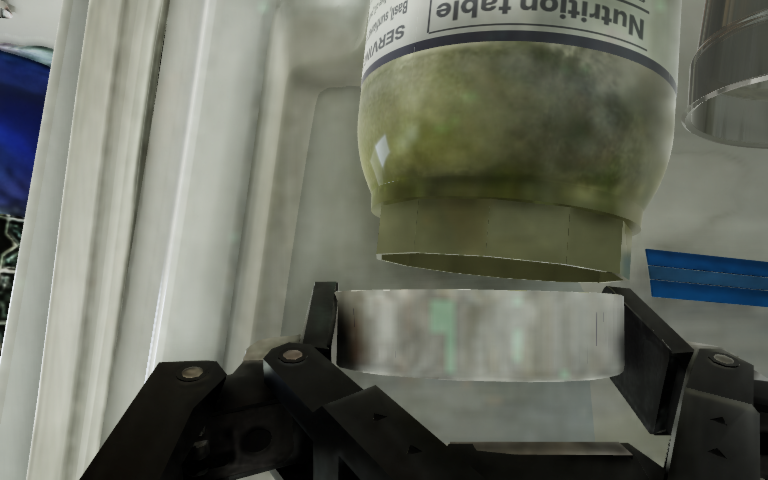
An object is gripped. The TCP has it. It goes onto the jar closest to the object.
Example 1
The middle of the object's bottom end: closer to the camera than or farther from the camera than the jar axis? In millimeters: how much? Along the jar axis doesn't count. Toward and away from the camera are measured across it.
Hard to tell from this view: probably between 7.0 mm closer and 10.0 mm farther. I'd look again from closer, or from another side.
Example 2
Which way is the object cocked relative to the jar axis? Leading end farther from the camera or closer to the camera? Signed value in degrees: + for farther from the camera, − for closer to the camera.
0
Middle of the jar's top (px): [495, 270]
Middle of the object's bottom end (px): [472, 294]
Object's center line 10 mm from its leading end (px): [472, 331]
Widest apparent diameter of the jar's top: 253 px
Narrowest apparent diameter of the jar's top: 17 px
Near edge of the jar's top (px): [499, 260]
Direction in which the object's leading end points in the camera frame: [0.02, -0.99, 0.12]
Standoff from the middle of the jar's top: 7.3 mm
